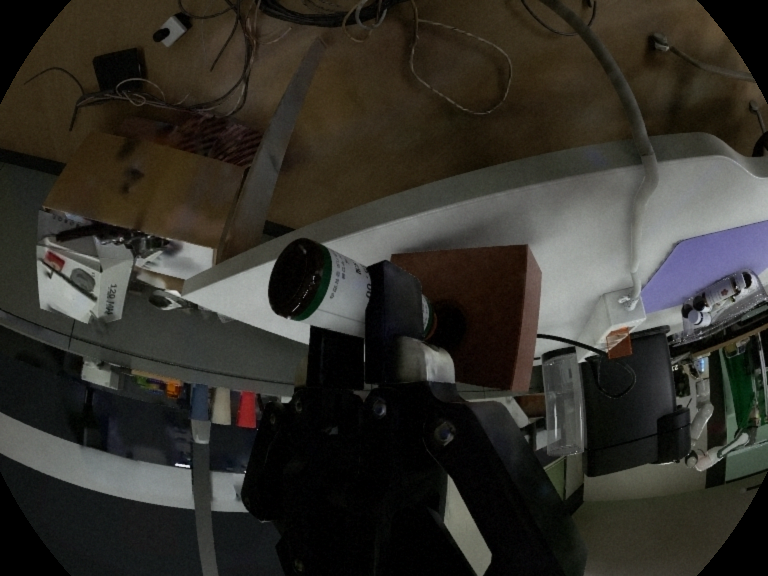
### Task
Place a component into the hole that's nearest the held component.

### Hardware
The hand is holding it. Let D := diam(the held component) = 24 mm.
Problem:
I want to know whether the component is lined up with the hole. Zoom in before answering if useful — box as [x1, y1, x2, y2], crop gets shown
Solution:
[190, 140, 530, 480]
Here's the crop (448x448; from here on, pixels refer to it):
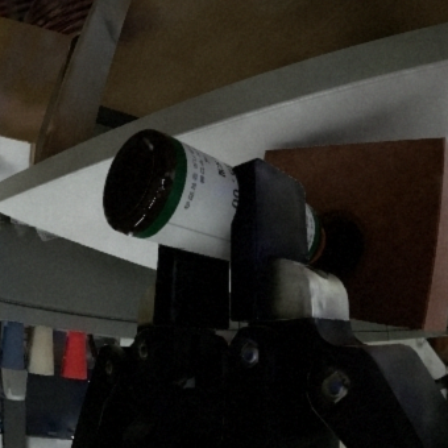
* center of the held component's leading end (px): (305, 242)
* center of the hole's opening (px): (332, 247)
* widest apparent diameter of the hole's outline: 65 px
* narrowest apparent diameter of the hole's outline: 56 px
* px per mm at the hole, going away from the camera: 2.1
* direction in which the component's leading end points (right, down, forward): [0.63, 0.28, 0.72]
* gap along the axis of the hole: 26.1 mm
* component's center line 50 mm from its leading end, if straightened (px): (198, 196)
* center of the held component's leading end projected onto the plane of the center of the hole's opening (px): (339, 256)
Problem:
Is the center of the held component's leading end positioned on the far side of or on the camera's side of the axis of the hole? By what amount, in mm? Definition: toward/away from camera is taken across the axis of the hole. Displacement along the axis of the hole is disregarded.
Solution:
camera's side, 4.8 mm
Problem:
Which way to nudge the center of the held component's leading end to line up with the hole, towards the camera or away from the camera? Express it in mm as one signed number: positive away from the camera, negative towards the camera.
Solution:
4.8
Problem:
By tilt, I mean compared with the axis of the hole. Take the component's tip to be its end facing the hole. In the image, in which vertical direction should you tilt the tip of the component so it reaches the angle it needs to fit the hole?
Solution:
Down
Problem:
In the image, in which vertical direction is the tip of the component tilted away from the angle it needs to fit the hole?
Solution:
Up
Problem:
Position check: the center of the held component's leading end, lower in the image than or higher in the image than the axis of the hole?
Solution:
lower
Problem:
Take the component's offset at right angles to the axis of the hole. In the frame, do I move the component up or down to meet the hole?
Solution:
up
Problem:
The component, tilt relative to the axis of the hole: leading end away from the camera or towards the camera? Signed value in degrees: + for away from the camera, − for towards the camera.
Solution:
1
